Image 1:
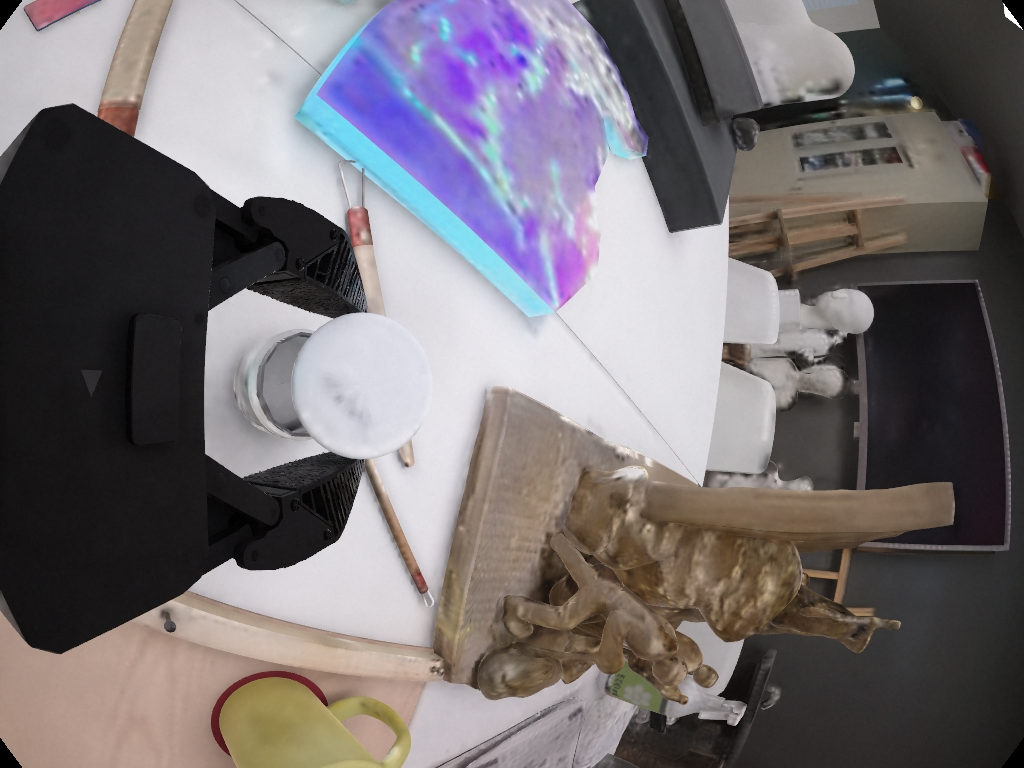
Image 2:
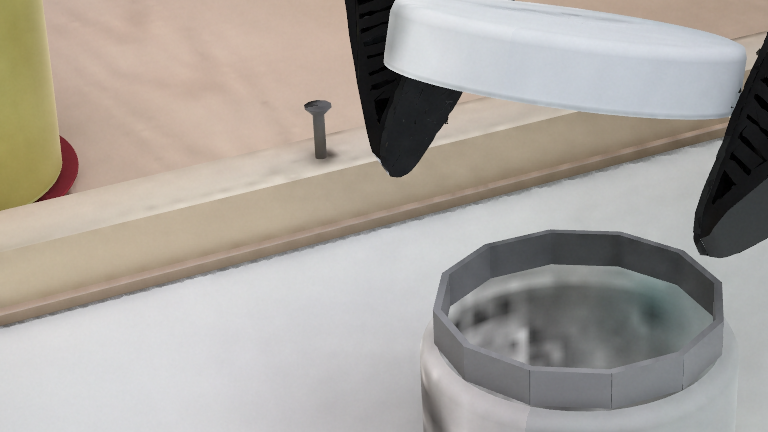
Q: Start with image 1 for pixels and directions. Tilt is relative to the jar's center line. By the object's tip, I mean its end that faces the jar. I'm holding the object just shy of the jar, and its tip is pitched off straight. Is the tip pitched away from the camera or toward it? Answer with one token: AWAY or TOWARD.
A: AWAY
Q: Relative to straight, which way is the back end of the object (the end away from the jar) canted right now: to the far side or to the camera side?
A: Camera side
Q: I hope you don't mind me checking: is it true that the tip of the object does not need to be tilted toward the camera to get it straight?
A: No
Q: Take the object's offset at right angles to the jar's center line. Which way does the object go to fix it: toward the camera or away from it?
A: Toward the camera, 6.5 mm.
